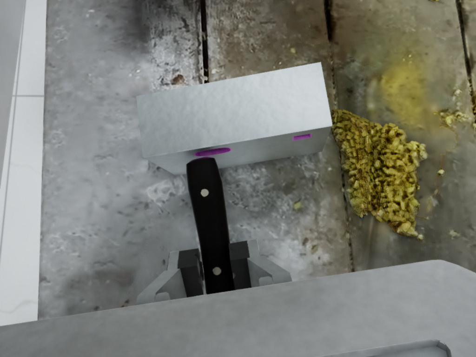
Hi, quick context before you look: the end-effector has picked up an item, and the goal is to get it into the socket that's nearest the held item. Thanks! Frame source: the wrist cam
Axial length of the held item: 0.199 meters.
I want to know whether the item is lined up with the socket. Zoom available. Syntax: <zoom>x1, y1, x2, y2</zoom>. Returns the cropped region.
<zoom>100, 70, 280, 250</zoom>
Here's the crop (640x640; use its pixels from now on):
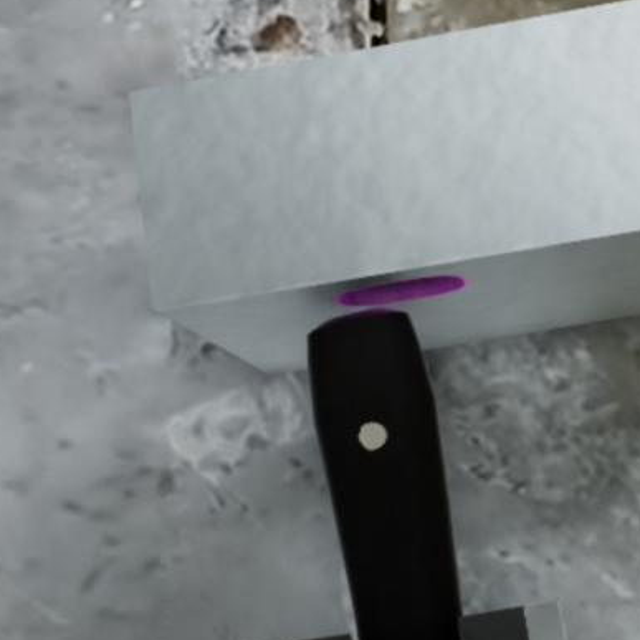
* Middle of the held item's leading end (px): [361, 313]
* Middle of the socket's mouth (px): [401, 291]
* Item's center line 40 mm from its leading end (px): [398, 577]
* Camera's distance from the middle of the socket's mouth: 22.2 cm
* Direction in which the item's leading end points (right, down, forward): [-0.15, -0.98, 0.14]
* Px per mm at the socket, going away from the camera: 1.5
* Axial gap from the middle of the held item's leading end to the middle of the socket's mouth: 3 mm
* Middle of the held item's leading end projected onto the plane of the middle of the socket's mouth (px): [359, 297]
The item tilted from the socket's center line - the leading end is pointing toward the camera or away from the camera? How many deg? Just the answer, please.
Toward, 1°
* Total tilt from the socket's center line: 1°
